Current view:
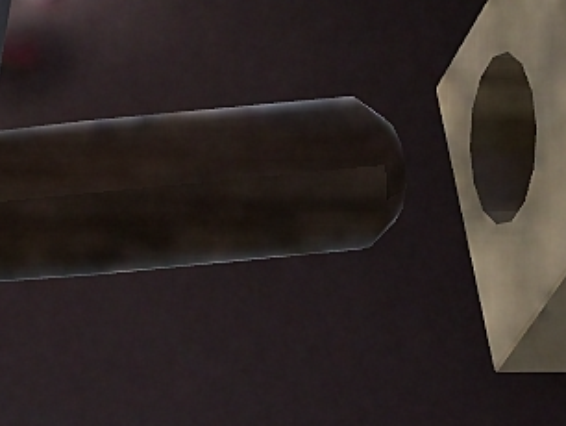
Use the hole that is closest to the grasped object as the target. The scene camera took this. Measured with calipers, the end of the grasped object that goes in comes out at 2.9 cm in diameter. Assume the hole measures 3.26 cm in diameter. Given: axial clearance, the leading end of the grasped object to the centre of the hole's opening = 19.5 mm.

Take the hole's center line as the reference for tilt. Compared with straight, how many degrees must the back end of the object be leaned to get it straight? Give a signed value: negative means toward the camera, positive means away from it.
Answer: +3°
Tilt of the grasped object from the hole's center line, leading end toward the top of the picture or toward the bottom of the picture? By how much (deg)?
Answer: 6 degrees up
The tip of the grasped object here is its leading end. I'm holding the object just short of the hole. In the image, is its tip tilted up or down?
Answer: Up
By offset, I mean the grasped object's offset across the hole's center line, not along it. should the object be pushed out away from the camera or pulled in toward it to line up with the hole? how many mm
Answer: pulled in toward the camera, 11 mm
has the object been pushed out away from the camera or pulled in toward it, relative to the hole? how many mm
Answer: pushed out away from the camera, 11 mm
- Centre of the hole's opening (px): (502, 138)
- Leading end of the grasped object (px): (384, 170)
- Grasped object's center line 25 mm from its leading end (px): (260, 181)
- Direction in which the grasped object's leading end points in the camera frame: [0.90, -0.08, 0.43]
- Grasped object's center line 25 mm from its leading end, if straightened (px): (257, 167)
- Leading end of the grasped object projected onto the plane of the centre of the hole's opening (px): (479, 172)
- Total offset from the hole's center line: 13 mm
